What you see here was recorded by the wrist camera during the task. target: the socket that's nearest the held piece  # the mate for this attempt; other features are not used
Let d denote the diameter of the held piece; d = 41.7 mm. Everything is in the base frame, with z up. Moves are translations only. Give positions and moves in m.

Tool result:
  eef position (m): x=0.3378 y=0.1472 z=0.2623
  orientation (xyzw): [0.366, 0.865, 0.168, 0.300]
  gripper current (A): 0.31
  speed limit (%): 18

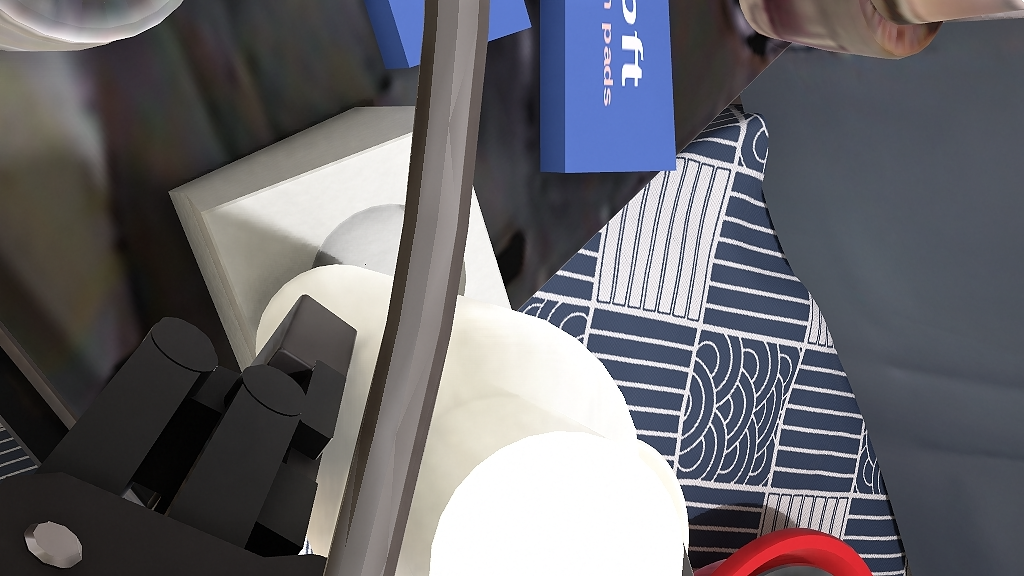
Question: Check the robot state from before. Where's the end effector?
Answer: x=0.3378 y=0.1472 z=0.2623
